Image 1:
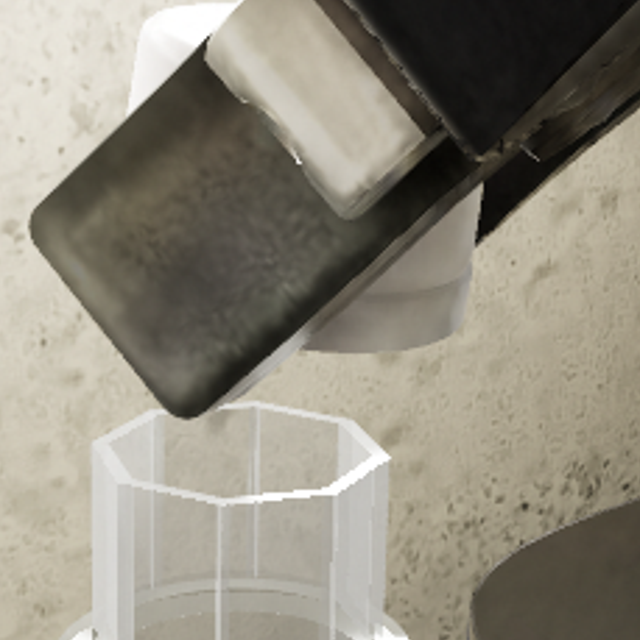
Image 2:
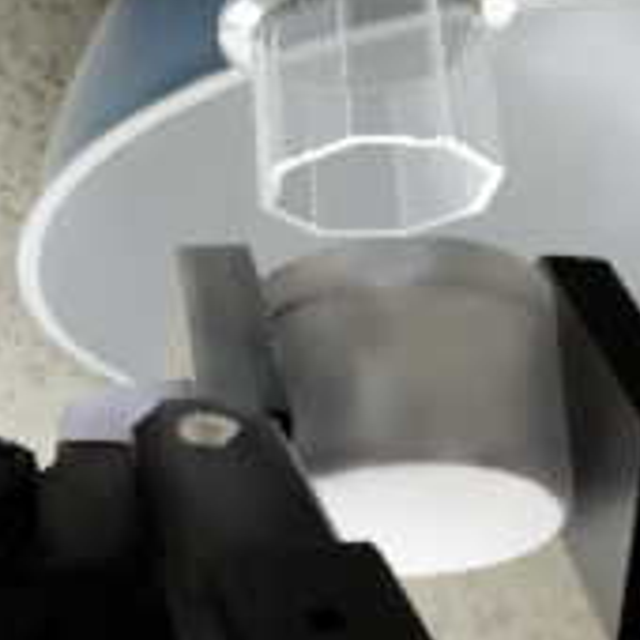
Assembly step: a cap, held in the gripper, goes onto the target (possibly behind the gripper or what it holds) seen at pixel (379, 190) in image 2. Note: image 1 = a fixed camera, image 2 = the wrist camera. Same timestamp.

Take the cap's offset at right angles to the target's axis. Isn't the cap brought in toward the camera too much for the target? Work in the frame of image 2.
Yes

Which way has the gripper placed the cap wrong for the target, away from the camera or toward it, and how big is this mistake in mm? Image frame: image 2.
Toward the camera, 4.1 mm.

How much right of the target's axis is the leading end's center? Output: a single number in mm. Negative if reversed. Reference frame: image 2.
0.4

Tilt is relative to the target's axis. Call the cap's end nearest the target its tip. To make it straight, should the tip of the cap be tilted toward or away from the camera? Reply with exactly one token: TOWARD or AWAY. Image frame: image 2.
TOWARD

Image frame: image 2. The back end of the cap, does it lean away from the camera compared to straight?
No
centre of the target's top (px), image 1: (240, 448)
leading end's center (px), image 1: (286, 287)
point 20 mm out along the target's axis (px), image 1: (242, 231)
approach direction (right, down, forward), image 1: [-0.04, 0.95, 0.32]
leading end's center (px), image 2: (393, 314)
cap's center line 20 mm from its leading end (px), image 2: (410, 505)
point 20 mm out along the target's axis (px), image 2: (394, 370)
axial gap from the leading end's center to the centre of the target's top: 15.5 mm
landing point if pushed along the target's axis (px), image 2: (381, 173)
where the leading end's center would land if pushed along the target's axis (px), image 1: (283, 455)
